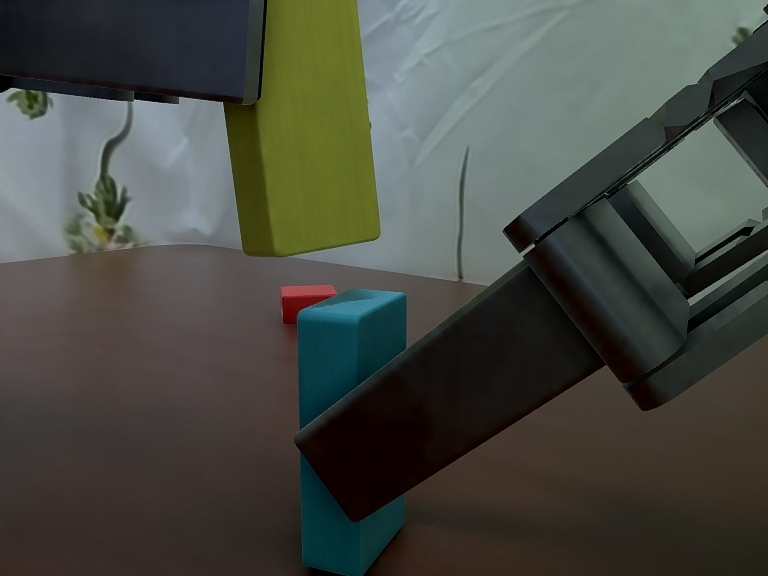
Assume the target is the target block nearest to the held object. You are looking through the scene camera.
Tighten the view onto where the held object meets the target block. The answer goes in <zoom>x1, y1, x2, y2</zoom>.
<zoom>70, 0, 510, 440</zoom>
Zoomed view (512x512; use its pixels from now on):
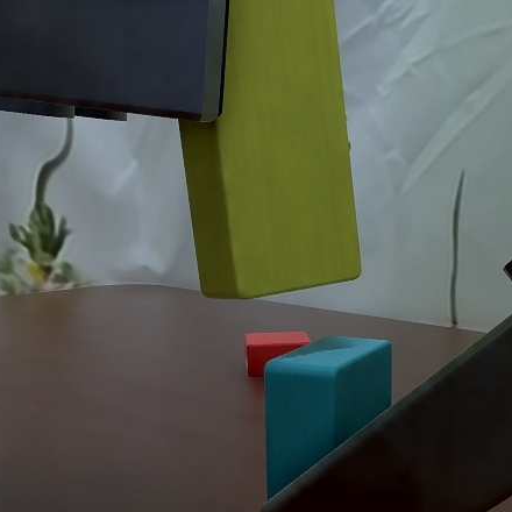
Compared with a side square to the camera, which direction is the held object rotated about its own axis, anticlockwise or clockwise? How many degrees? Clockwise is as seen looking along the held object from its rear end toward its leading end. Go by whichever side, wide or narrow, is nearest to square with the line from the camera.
anticlockwise, 35°
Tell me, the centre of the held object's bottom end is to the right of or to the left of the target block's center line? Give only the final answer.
left
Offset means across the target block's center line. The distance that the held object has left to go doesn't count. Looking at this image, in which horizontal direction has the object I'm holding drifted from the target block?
To the left.
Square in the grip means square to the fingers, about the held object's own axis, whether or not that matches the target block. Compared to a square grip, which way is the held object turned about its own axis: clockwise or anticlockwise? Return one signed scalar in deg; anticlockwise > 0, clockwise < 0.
-25
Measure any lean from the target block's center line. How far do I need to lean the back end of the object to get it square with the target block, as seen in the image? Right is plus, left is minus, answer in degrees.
5°
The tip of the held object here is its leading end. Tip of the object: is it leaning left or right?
Right.
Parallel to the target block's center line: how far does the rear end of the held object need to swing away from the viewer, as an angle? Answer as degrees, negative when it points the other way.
-2
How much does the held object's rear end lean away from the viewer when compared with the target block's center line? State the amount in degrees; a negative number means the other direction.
2
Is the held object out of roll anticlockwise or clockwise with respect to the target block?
clockwise
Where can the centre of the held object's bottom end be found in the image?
(284, 289)
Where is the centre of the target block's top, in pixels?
(331, 349)
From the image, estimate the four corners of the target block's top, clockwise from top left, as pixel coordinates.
(262, 361), (328, 334), (393, 338), (336, 367)
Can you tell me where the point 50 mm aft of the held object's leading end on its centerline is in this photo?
(251, 12)
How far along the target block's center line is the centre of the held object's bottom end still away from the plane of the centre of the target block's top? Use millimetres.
11.7 mm
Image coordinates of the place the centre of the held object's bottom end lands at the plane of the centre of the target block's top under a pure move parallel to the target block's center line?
(285, 349)
